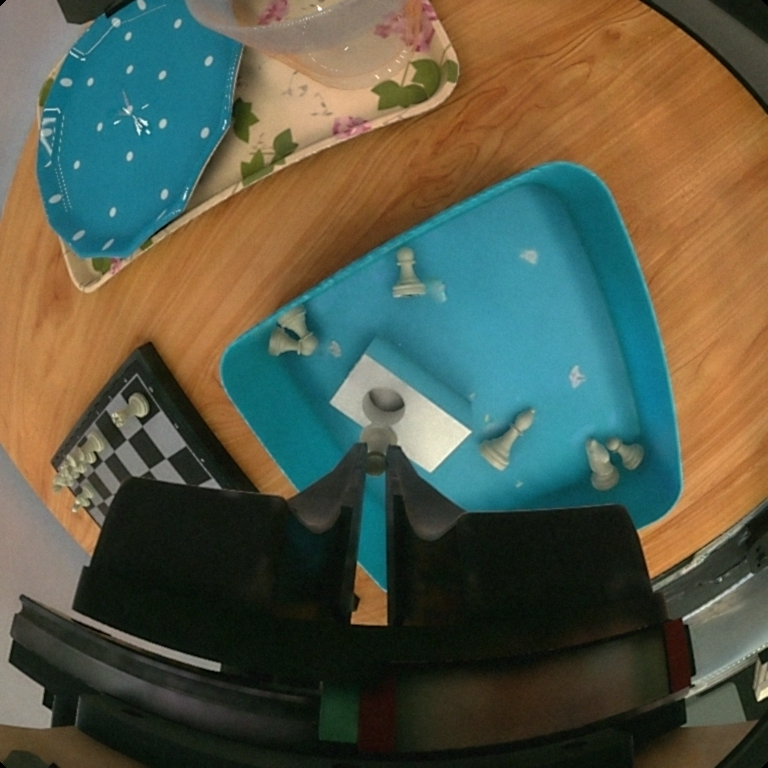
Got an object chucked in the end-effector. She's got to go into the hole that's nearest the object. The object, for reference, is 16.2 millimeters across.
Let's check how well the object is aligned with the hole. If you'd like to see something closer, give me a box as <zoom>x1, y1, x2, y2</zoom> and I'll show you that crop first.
<zoom>340, 370, 480, 510</zoom>
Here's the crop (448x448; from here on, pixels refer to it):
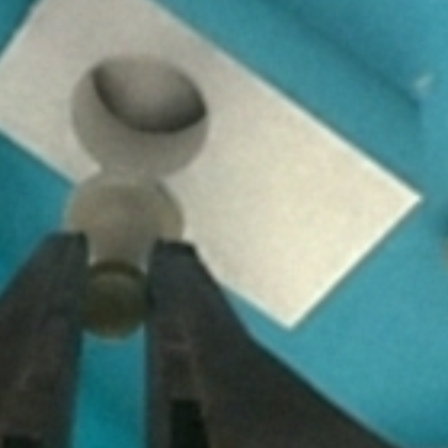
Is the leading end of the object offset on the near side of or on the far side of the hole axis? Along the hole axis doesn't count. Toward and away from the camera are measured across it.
Far side
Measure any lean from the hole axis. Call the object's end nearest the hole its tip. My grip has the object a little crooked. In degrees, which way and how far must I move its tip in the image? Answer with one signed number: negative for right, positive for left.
-6°
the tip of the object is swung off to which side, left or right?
left
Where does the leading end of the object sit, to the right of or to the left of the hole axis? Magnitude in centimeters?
0.31 cm right
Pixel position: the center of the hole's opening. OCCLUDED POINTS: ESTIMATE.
(139, 117)
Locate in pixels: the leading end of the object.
(124, 217)
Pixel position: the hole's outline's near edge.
(161, 58)
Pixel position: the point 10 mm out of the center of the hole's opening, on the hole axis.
(126, 149)
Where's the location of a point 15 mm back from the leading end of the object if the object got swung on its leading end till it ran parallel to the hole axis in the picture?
(102, 279)
